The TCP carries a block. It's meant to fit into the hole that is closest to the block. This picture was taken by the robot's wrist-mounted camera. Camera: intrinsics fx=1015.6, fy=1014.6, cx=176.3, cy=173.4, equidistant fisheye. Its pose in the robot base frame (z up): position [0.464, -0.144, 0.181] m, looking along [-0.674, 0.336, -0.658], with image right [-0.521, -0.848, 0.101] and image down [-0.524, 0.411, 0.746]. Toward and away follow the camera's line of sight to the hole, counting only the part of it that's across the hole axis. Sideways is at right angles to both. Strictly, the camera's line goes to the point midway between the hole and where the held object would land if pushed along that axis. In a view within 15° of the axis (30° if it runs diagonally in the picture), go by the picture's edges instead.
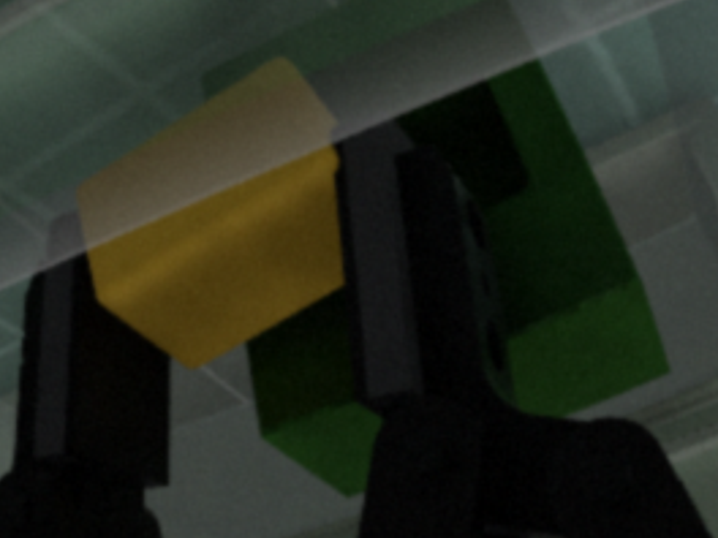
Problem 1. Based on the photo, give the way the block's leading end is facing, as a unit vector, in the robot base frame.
[-1.00, -0.02, 0.01]
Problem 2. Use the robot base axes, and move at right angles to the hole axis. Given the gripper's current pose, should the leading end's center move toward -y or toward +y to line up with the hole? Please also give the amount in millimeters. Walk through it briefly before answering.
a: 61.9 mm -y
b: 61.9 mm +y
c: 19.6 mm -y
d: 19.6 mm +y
Move to the right ≈ 21.2 mm, along [0.00, -0.94, -0.34]
Move further from the camera ≈ 0.9 mm, along [0.00, 0.34, -0.94]
y: 21.2 × -0.94 + 0.9 × 0.34 = -19.6 mm
Answer: c
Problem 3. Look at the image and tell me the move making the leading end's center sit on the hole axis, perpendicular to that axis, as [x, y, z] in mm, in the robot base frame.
[0.0, -19.6, -8.0]
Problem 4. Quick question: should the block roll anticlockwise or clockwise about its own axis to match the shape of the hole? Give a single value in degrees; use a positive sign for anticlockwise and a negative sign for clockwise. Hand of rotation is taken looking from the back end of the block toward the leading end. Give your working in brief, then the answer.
Across its leading end, its midline runs from [175, 317] to [381, 195]
Matched to the hole, that would run from [173, 304] to [386, 208]
So it's rolled about 8° anticlockwise
Answer: -8
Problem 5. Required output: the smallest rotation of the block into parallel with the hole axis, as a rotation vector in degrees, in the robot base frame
[0, -1, -1]
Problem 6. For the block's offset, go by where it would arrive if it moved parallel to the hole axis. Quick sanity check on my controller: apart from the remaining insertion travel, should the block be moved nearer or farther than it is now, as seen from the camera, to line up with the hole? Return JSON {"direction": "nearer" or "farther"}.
{"direction": "farther"}
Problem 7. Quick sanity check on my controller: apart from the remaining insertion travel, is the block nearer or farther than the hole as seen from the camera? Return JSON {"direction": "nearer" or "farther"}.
{"direction": "nearer"}
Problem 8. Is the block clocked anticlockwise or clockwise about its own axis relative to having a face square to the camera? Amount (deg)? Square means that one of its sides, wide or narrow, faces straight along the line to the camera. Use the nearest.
clockwise, 19°
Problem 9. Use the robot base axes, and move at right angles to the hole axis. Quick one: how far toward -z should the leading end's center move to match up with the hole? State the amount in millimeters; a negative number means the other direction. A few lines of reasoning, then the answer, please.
Move to the right ≈ 21.2 mm, along [0.00, -0.94, -0.34]
Move further from the camera ≈ 0.9 mm, along [0.00, 0.34, -0.94]
z: 21.2 × -0.34 + 0.9 × -0.94 = -8.1 mm
Answer: 8.1
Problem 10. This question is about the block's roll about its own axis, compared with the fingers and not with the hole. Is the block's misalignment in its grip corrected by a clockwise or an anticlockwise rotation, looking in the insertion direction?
Clockwise
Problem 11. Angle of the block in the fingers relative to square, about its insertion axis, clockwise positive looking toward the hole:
-19°
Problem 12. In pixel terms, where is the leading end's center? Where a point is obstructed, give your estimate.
[276, 258]
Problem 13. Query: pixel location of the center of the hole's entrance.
[395, 178]
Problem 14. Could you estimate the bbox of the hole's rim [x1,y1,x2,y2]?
[275, 72, 533, 289]
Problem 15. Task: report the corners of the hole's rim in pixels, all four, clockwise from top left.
[275, 170], [483, 72], [533, 187], [300, 289]
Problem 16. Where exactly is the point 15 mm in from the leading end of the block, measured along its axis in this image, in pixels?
[224, 207]
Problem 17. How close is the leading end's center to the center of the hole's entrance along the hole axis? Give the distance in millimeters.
4.4 mm
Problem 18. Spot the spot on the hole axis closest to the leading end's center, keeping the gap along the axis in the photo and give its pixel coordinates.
[384, 162]
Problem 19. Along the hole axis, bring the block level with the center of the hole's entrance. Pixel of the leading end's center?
[289, 272]
